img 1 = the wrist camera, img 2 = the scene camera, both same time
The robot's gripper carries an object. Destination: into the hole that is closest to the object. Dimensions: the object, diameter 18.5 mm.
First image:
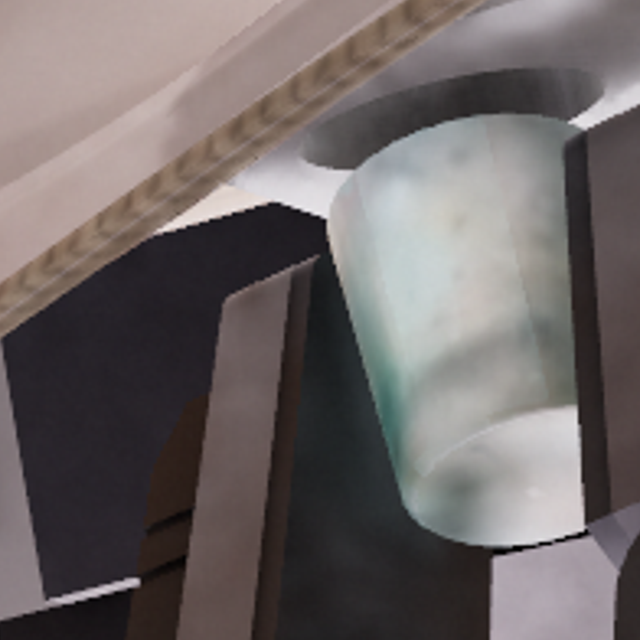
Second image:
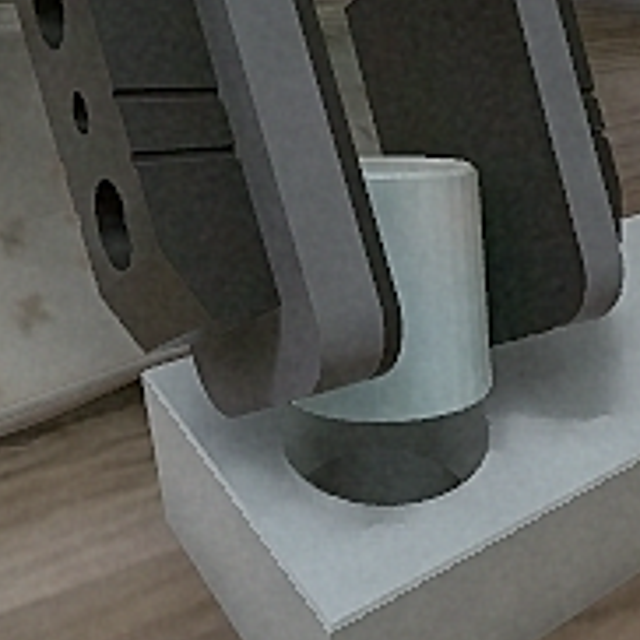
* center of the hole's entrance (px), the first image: (452, 120)
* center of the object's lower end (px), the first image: (472, 203)
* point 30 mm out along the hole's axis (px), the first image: (556, 593)
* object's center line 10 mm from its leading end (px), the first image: (505, 338)
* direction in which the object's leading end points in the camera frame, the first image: [-0.17, -0.76, 0.62]
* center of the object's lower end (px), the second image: (390, 384)
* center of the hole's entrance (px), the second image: (387, 429)
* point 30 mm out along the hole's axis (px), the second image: (401, 132)
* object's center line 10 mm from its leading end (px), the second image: (387, 278)
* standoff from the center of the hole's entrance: 5 mm
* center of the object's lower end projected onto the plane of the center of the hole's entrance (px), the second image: (388, 429)
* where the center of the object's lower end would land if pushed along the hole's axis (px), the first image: (454, 120)

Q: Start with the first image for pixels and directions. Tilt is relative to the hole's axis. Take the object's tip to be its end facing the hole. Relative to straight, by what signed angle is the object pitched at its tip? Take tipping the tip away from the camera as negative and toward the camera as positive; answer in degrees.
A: -20°

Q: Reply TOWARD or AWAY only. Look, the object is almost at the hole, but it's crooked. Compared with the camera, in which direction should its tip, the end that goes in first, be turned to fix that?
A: TOWARD
